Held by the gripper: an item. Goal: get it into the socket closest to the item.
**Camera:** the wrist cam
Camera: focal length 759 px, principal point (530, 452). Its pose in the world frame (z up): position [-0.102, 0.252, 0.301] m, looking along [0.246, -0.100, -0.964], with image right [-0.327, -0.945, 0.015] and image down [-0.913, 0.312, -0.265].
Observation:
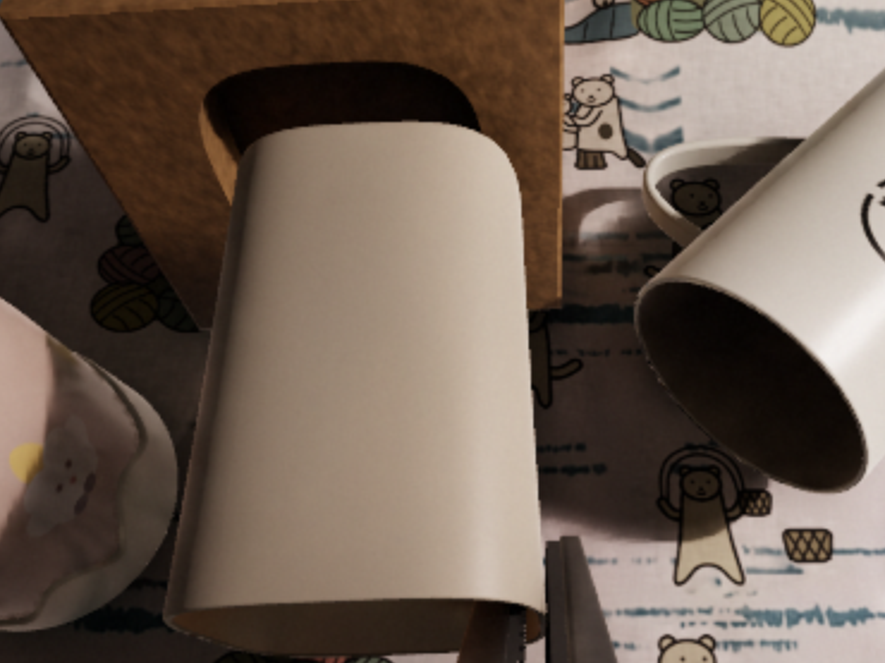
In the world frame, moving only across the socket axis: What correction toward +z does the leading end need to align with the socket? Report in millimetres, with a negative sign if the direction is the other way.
1

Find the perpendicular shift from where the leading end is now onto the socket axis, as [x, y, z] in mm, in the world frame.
[2.8, 8.9, 0.8]

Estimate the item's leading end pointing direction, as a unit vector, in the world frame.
[0.95, -0.29, -0.11]

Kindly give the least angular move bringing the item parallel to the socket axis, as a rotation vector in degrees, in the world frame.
[2, 7, 1]

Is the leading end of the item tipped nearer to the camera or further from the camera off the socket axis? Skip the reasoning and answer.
Nearer

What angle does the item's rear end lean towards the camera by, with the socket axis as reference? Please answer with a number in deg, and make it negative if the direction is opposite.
-8

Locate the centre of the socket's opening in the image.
(356, 186)

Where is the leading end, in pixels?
(391, 217)

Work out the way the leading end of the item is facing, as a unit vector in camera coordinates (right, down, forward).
[-0.04, -0.93, 0.37]

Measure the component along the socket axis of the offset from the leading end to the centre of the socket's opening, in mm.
11 mm

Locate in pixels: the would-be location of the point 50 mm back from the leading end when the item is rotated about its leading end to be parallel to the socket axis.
(382, 379)

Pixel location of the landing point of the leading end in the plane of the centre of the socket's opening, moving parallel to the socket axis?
(393, 187)

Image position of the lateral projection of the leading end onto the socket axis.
(354, 216)
